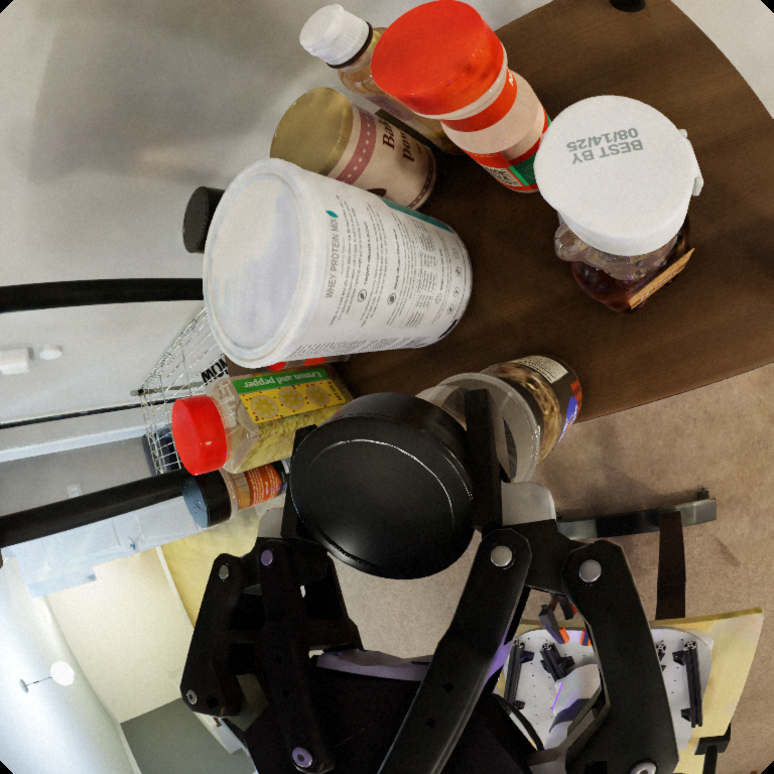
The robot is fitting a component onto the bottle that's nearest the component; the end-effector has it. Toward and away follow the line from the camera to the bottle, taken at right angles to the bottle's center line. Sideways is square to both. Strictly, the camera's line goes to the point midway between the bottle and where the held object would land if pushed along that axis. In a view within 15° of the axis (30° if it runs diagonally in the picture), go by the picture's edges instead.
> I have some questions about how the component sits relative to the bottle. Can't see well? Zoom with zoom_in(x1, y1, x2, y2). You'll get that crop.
zoom_in(250, 290, 610, 650)
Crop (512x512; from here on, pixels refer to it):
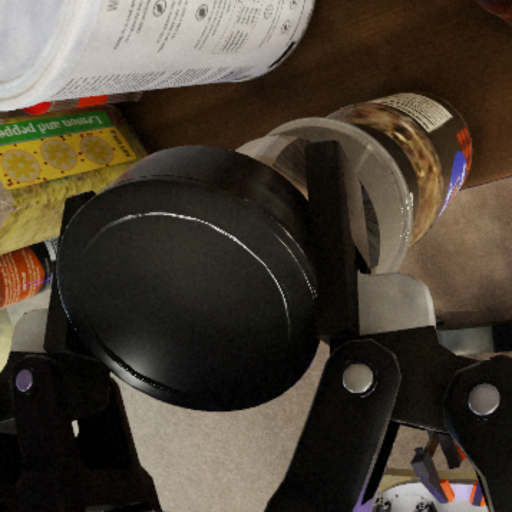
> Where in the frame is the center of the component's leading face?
(209, 262)
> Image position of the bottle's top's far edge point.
(249, 254)
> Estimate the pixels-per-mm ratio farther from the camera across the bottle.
3.3
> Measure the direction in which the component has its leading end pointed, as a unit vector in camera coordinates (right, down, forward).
[0.32, -0.29, 0.90]
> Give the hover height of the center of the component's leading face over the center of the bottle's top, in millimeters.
40.1 mm
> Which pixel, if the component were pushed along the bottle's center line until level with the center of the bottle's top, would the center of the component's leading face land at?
(297, 213)
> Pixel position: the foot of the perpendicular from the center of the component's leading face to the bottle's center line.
(232, 266)
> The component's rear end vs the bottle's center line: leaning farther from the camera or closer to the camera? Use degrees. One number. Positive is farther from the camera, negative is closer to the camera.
-10.4
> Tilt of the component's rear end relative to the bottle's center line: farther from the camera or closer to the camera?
closer
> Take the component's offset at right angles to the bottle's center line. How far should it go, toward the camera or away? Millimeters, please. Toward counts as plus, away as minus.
+4.8 mm
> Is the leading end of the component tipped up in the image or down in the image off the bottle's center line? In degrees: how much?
up, 17.3°
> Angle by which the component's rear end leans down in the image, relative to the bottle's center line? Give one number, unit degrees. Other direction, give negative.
17.3
